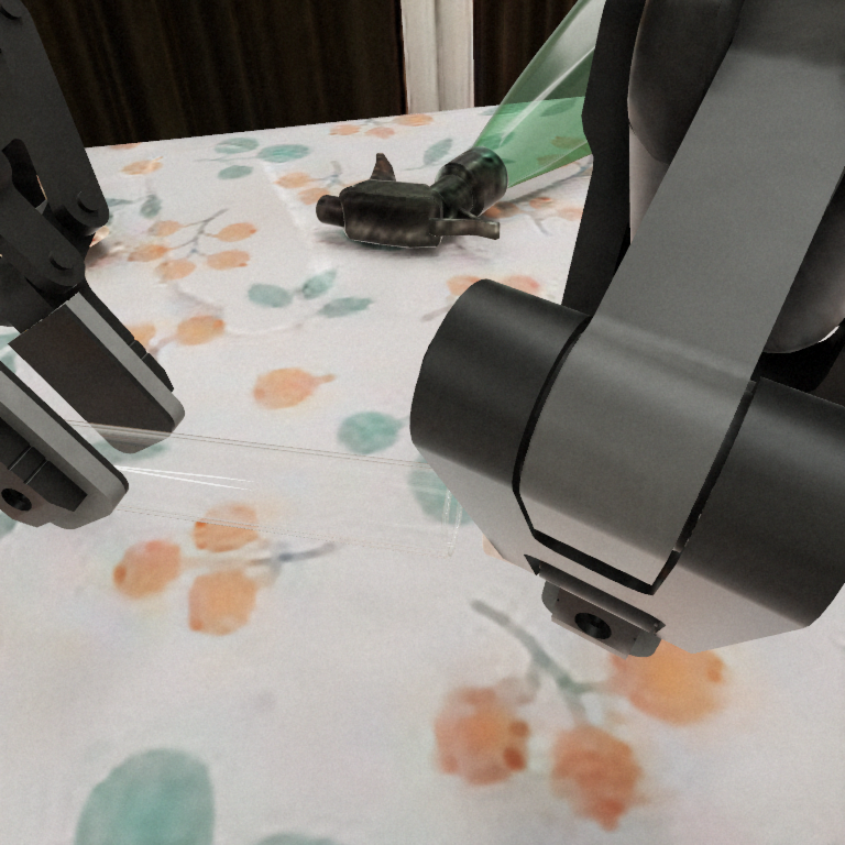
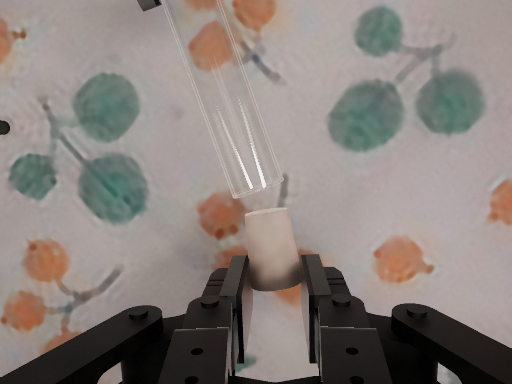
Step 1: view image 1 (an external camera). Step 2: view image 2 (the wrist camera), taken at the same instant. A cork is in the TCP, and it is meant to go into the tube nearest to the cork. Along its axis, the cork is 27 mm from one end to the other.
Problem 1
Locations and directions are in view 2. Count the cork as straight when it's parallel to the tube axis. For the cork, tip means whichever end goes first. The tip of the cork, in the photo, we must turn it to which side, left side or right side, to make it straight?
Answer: left
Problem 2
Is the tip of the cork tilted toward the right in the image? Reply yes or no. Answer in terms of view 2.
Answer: yes
